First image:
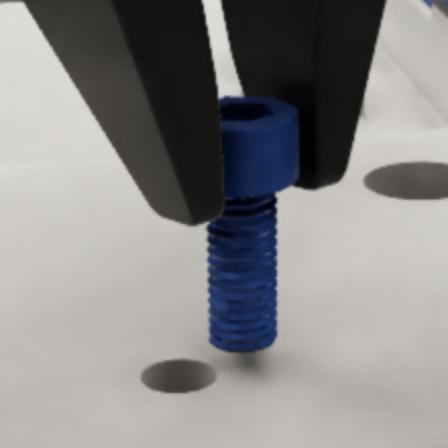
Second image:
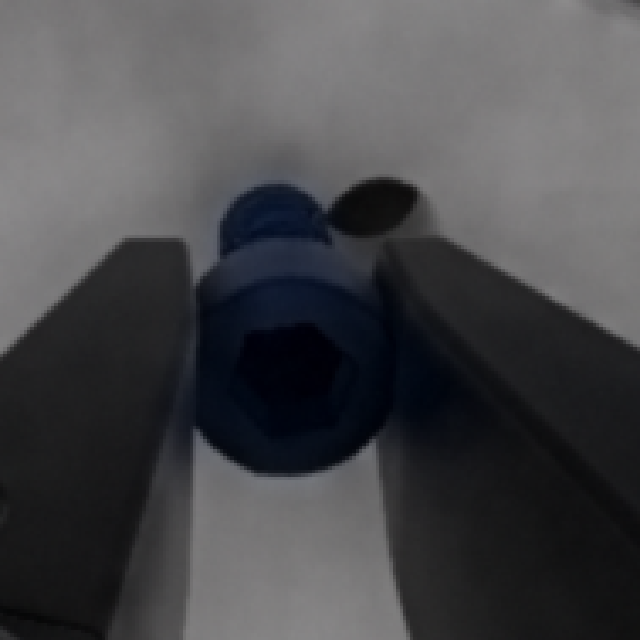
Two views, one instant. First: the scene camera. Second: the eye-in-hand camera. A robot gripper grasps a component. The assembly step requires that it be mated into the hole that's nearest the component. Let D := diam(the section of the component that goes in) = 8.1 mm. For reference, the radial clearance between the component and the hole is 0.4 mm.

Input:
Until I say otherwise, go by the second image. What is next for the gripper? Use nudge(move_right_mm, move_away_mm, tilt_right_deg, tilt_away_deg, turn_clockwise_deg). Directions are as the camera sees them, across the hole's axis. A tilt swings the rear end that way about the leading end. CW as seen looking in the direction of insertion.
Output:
nudge(7.8, 3.0, 0, 0, 0)
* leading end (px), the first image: (243, 340)
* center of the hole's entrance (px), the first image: (179, 375)
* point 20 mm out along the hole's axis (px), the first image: (173, 217)
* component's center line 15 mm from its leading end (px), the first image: (241, 222)
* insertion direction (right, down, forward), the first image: [0.07, 0.88, 0.46]
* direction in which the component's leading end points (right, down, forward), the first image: [0.07, 0.88, 0.46]
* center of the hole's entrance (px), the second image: (381, 237)
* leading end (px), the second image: (273, 235)
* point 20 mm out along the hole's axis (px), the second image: (412, 331)
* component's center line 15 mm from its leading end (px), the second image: (282, 304)
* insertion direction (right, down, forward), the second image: [0.04, -0.13, 0.99]
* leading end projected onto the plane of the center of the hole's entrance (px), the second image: (272, 223)
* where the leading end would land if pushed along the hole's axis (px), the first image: (243, 361)
